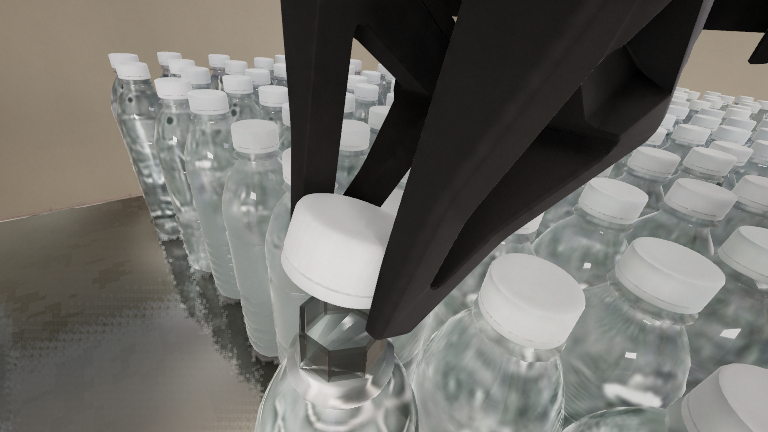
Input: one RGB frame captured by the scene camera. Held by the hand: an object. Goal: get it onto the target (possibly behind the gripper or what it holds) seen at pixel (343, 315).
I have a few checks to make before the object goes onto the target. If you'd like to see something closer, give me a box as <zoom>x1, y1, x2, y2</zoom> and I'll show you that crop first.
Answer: <zoom>260, 120, 520, 380</zoom>
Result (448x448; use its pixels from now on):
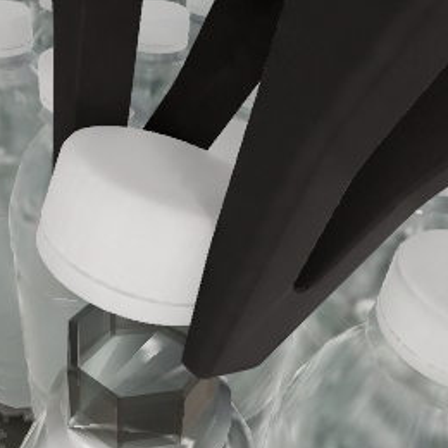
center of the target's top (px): [143, 336]
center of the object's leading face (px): [141, 258]
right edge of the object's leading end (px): [236, 283]
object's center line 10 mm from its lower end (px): [164, 195]
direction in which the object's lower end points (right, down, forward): [-0.34, 0.89, 0.30]
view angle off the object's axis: 61 degrees
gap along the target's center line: 13.9 mm
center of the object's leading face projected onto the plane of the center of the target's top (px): [139, 327]
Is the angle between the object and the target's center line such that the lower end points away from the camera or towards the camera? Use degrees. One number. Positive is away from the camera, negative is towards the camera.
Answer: -12
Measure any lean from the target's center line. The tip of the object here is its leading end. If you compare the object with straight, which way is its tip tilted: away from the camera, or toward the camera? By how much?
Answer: Toward the camera, 12 degrees
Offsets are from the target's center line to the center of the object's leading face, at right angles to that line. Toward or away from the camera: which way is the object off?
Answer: Away from the camera
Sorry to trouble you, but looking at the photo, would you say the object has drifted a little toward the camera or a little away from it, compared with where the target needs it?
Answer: away
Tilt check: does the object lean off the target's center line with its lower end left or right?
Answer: left
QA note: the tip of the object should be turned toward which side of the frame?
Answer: Right
